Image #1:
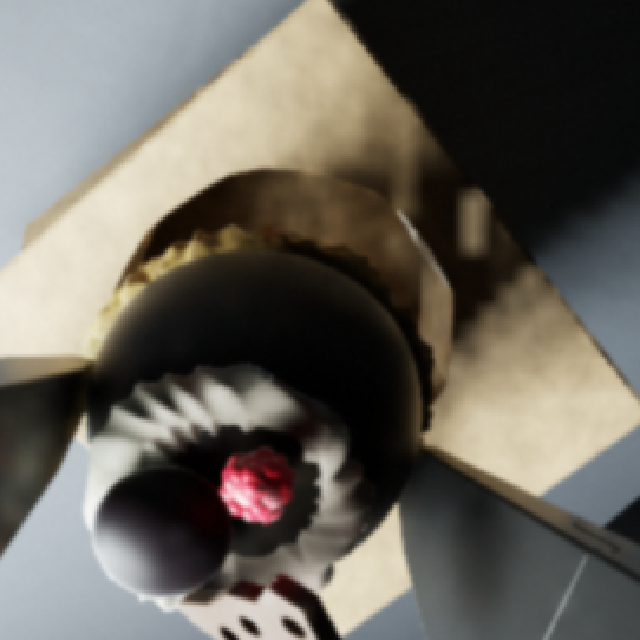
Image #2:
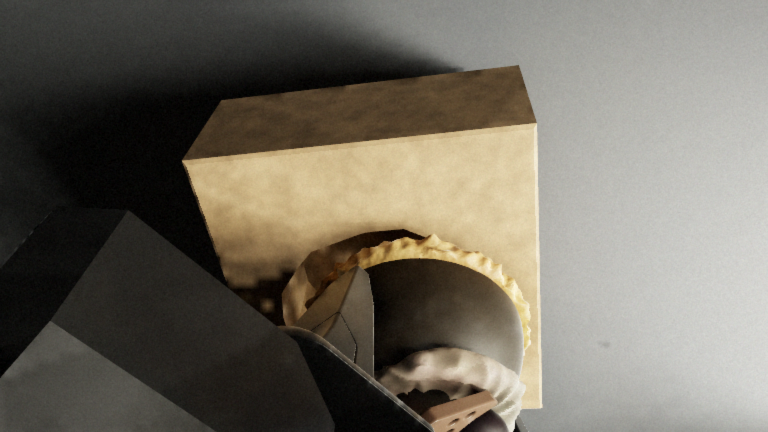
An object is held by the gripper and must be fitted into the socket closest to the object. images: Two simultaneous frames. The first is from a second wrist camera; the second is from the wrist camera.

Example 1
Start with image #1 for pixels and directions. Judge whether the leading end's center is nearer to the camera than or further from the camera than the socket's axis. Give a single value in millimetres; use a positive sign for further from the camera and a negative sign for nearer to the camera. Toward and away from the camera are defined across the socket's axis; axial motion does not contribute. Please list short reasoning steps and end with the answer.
Image #1: leading end at (259, 392), socket at (285, 341)
Image #2: leading end at (417, 323), socket at (389, 318)
Let g be the gap along the axis, d the offset away from image #1's camera, and s the offset to the right in image #1
s ≈ -4.8 mm
In image #1 it looks 9.4 mm out along the axis: 0.34 g + 0.94 d + 0.05 s = 9.4
In image #2 it looks 0.6 mm out along the axis: 0.69 g - 0.63 d - 0.36 s = 0.6
Solving: g = 5.8 mm, d = 8.2 mm
Answer: 8.2
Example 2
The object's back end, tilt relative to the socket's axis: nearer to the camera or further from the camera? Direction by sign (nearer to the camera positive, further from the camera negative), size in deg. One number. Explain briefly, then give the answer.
If it were straight, the object would be seen about 24° from end-on
It's seen about 26° from end-on
Its back end leans 26 - 24 = 2° further from the camera, so its leading end points nearer to the camera
Answer: -2
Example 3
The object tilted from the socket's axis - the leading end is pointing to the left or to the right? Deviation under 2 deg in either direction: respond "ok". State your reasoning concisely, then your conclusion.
Leading end at (259, 392)
50 mm back along its center line: (240, 570)
If it were straight, that would be at (249, 556)
The difference has a component of 8.0 px to the left
At about 8.12 px/mm, that's 8.0 / 8.12 = 1.0 mm
Its back end leans asin(1.0 / 50) = 1° that way, so its leading end points to the right
Answer: ok
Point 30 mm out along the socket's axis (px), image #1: (287, 407)
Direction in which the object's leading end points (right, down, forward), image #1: [0.00, -0.29, 0.96]
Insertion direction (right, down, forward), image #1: [-0.02, -0.25, 0.97]
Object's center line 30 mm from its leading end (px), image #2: (420, 404)
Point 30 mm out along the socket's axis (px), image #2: (383, 397)
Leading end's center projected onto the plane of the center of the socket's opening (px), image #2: (418, 309)
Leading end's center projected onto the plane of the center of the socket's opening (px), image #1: (259, 380)
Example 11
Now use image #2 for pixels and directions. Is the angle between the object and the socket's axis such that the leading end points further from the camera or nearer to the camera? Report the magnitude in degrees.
Further, 1 deg
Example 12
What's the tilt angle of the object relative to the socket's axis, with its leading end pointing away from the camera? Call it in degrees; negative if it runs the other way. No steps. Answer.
1
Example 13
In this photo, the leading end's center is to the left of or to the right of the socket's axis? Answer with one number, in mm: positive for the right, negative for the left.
8.4
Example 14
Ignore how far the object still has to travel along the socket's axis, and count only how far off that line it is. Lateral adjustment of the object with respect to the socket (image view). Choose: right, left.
Left
